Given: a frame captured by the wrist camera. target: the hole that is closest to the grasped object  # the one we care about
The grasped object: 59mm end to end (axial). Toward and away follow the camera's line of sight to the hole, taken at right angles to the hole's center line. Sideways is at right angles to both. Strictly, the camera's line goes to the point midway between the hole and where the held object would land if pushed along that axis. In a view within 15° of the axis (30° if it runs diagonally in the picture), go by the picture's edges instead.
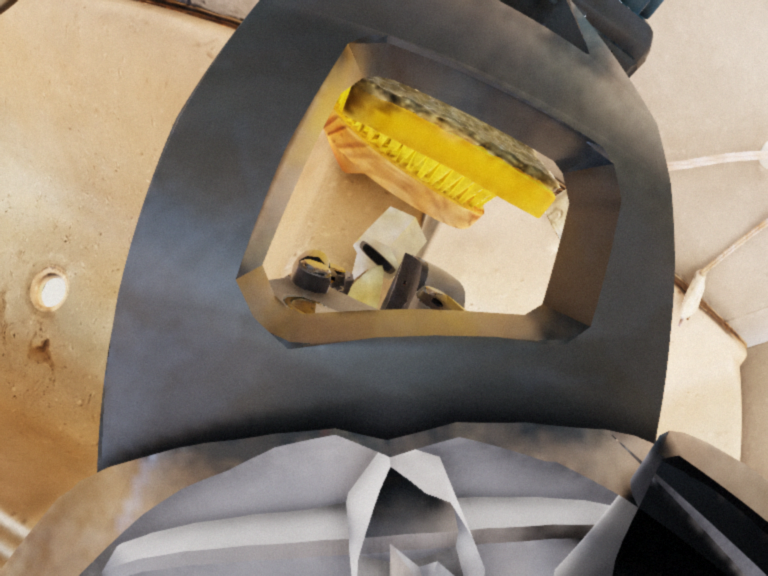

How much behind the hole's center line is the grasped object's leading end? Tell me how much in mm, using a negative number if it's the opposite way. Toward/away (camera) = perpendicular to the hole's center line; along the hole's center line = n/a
1.5
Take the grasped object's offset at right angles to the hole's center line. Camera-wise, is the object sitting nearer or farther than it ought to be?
farther
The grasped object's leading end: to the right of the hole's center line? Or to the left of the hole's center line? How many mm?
right, 3.9 mm
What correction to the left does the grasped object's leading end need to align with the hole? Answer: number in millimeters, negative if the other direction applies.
3.9
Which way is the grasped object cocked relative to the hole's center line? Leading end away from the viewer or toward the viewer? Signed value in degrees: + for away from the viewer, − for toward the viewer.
-9.7
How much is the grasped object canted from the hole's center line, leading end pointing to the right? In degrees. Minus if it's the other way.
-10.6
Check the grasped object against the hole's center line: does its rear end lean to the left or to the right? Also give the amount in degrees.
right, 10.6°
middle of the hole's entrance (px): (376, 258)
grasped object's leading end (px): (381, 265)
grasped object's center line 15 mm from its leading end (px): (366, 290)
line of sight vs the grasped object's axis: 68.6°
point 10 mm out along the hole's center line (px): (364, 271)
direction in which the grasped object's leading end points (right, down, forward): [0.46, -0.83, 0.32]
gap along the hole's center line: 0.4 mm
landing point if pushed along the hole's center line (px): (381, 264)
